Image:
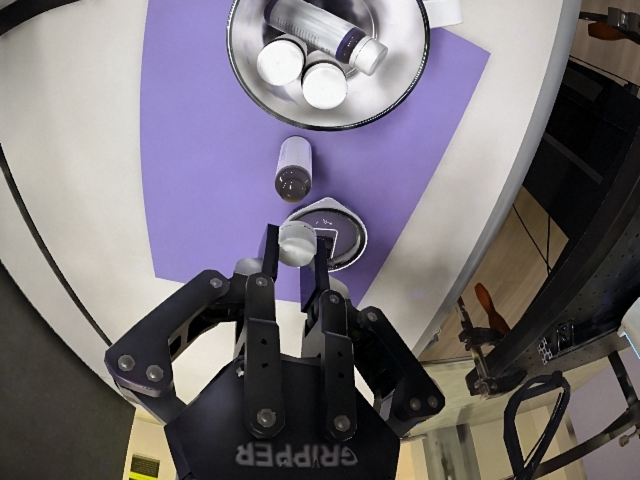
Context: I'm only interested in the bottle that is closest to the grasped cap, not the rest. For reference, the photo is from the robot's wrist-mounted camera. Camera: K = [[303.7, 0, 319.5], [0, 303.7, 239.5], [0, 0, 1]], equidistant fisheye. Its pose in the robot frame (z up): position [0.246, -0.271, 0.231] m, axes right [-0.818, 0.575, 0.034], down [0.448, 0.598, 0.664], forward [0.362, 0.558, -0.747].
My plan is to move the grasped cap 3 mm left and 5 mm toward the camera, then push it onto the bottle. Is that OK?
Yes. It's already straight, so go ahead.
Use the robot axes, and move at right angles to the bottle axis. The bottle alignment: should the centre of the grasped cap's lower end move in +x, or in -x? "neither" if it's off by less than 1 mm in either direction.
neither
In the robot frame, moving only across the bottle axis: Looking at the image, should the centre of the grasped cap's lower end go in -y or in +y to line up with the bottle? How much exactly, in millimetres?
-y, 6 mm
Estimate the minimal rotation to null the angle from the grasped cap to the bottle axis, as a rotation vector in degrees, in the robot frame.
[1, -1, 0]
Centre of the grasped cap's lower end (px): [296, 235]
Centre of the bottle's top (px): [292, 192]
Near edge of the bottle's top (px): [293, 181]
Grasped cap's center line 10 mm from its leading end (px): [295, 248]
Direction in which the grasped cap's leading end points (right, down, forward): [-0.04, -0.68, 0.73]
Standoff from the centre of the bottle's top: 35 mm
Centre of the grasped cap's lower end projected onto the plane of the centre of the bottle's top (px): [297, 199]
